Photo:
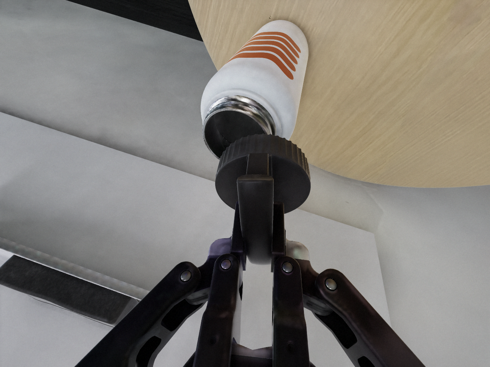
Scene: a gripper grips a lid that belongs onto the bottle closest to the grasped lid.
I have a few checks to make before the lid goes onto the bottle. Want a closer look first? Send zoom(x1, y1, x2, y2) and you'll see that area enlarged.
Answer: zoom(150, 70, 420, 340)
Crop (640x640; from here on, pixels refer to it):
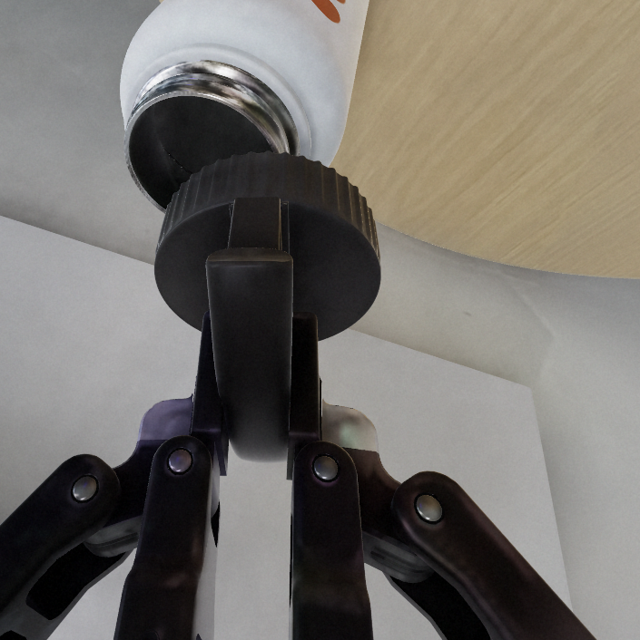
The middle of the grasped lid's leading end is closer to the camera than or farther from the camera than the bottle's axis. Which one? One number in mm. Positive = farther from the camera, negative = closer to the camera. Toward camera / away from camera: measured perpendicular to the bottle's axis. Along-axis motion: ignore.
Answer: +3
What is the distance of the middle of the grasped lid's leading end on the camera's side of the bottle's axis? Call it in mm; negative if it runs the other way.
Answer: -3
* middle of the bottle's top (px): (201, 170)
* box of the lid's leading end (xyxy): [164, 149, 375, 304]
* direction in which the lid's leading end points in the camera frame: [0.09, -0.74, 0.67]
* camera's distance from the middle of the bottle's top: 17.0 cm
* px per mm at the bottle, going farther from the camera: 2.3
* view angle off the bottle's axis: 39.9°
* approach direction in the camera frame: [0.26, -0.71, 0.65]
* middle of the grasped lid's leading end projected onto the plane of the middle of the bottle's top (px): (276, 207)
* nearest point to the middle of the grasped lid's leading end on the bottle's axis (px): (186, 199)
